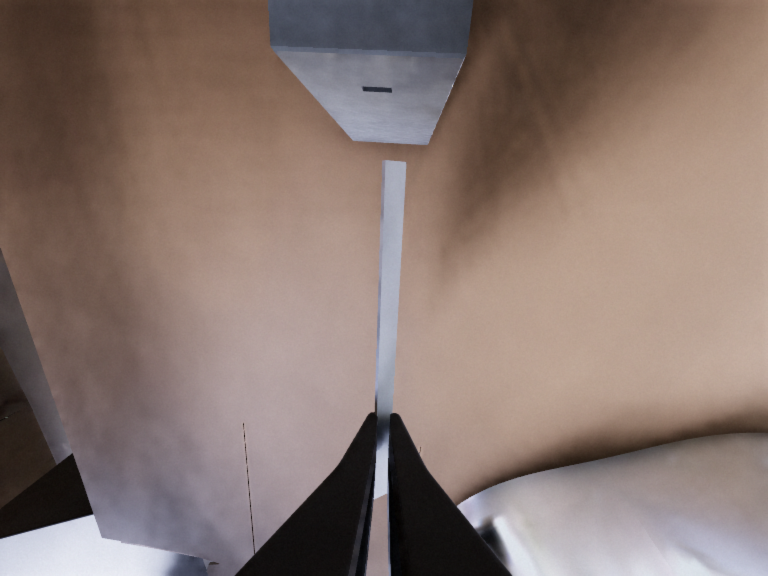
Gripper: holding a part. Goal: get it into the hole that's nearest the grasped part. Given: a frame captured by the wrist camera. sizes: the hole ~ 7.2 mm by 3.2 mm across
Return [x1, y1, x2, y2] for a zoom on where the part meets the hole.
[300, 20, 560, 280]
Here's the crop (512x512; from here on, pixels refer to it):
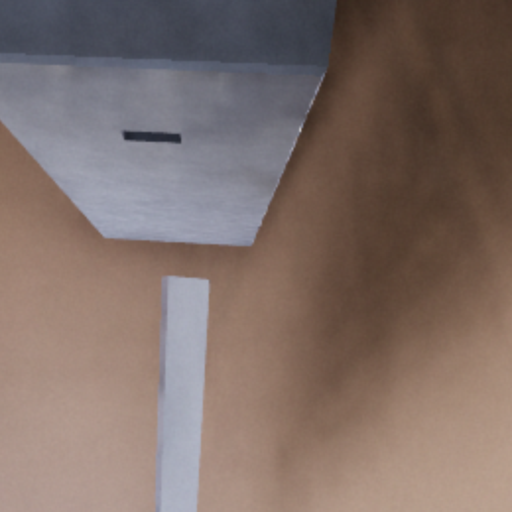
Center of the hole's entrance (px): [151, 137]
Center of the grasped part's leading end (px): [185, 278]
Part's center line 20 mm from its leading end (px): [179, 432]
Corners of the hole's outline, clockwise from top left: [120, 130], [180, 133], [181, 143], [124, 140]
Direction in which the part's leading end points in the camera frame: [0.04, -0.95, -0.32]
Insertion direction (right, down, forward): [0.06, -0.95, -0.31]
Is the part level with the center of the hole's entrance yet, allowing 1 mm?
No
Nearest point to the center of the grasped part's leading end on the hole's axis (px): [145, 276]
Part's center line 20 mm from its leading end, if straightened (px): [175, 432]
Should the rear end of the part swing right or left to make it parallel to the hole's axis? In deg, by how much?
2 degrees left
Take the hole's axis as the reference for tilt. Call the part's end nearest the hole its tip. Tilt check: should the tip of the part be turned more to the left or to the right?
right
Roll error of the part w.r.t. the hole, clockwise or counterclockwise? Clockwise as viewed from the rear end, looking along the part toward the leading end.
Clockwise
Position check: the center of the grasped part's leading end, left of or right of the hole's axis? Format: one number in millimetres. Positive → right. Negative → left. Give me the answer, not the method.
5.3
